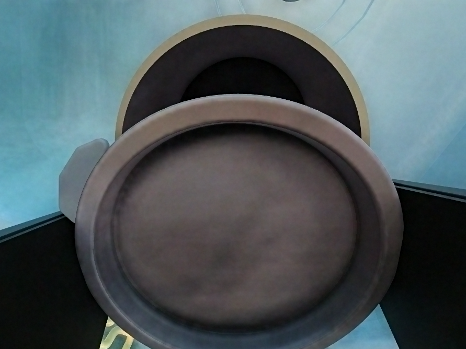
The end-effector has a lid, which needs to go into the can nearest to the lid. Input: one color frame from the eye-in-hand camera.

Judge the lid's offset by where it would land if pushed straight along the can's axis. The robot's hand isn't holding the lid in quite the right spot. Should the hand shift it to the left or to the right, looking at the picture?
It should shift it to the left.

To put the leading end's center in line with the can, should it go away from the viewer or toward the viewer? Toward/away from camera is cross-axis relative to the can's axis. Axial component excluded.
Toward

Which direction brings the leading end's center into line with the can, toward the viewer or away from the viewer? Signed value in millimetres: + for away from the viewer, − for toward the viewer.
-16

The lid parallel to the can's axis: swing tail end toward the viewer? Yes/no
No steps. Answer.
No

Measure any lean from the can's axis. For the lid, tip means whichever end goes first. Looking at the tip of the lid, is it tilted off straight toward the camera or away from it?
Away

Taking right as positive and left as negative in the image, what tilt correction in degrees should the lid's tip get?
5°

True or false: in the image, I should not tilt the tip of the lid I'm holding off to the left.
True

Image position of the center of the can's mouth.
(233, 165)

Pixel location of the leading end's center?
(231, 244)

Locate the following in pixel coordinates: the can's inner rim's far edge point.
(222, 258)

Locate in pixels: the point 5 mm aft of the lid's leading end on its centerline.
(232, 257)

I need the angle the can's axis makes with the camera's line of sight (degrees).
18°

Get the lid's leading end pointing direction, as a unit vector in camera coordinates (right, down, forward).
[0.05, -0.39, 0.92]

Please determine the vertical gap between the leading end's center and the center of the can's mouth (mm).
11 mm

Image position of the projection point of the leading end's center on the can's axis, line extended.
(230, 181)

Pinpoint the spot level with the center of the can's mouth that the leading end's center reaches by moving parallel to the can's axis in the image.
(233, 221)

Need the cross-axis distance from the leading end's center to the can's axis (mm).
16 mm
